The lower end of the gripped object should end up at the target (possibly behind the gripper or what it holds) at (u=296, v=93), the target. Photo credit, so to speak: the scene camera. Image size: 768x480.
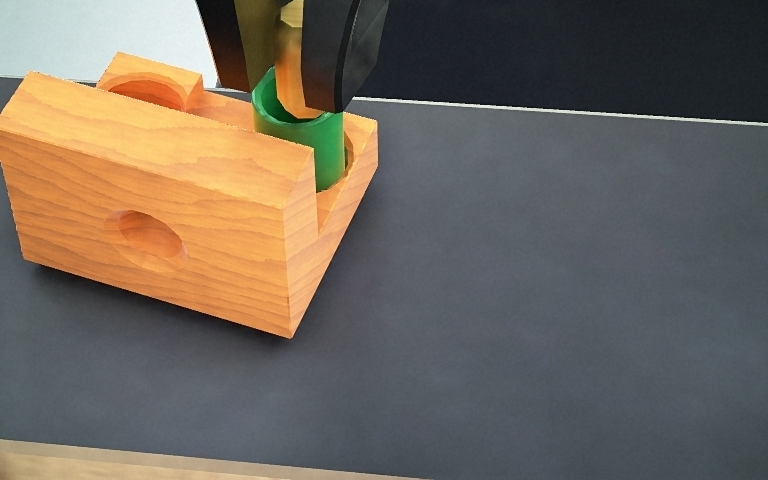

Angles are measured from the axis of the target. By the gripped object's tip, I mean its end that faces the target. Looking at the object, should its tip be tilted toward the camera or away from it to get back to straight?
away
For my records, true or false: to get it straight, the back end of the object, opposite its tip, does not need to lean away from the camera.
True
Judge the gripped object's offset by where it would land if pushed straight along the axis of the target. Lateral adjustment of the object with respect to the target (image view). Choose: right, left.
Left
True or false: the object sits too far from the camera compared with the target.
False
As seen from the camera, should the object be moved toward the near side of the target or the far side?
far
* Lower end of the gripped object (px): [307, 104]
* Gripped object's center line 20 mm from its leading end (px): [302, 25]
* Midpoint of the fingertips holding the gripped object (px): [298, 71]
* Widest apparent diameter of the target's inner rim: 78 px
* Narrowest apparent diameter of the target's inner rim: 56 px
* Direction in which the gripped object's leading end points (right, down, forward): [0.02, 0.69, 0.72]
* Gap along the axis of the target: 2.5 mm
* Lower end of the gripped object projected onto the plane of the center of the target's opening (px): [307, 113]
